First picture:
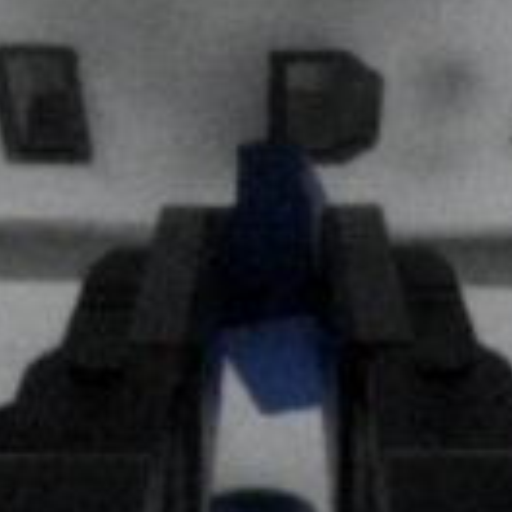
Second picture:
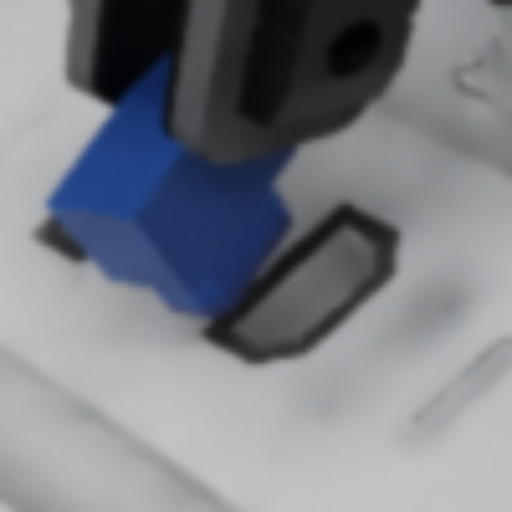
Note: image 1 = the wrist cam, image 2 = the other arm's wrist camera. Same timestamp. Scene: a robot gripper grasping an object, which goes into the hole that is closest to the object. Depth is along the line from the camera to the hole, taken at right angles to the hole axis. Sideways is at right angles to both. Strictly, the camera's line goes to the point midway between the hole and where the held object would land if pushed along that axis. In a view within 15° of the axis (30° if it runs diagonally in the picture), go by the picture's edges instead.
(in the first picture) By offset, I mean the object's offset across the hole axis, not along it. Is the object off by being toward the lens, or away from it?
Away from the lens, 3.6 mm.
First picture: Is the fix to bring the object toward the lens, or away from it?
Toward the lens, 3.6 mm.
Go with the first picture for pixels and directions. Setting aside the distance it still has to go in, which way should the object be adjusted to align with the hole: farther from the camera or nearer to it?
Nearer
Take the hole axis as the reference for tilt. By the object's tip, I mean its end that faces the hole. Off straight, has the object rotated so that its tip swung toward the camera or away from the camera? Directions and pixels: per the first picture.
Toward the camera
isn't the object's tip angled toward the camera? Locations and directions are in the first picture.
yes
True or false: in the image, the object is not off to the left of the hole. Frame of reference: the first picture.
False
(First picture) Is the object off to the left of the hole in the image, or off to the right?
It's off to the left.
